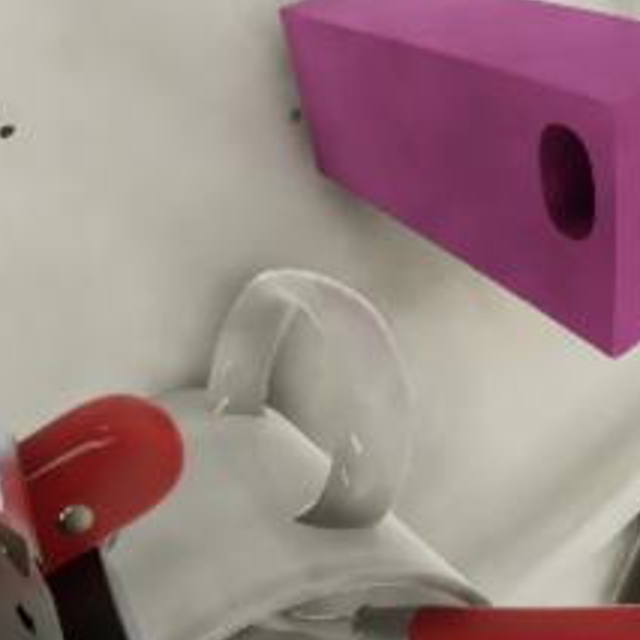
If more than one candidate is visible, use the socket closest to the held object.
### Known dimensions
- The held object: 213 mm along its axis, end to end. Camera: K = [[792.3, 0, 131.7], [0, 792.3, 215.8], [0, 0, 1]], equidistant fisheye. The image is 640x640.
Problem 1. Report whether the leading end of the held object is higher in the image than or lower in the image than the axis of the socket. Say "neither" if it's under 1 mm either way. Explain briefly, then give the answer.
Leading end at (174, 421), socket at (566, 183)
Gap along the axis ≈ 67.1 mm
Pushed straight in, it lands at (569, 216)
Its miss has a component of 30.4 px toward the bottom of the picture
Scale that way ≈ 6.58 px/mm
Offset = 30.4 / 6.58 = 4.6 mm
=> lower
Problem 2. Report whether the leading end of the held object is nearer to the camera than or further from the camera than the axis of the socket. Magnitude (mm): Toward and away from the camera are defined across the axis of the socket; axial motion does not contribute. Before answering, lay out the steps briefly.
Leading end at (174, 421), socket at (566, 183)
Gap along the axis ≈ 67.1 mm
Pushed straight in, it lands at (569, 216)
Its miss has a component of 12.5 px further from the camera
Scale that way ≈ 3.89 px/mm
Offset = 12.5 / 3.89 = 3.2 mm
=> 3.2 mm further
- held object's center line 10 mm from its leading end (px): (108, 463)
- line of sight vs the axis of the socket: 52 degrees
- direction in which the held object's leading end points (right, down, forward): [0.84, -0.53, 0.13]
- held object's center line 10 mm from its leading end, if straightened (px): (102, 453)
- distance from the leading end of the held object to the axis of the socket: 5.6 mm
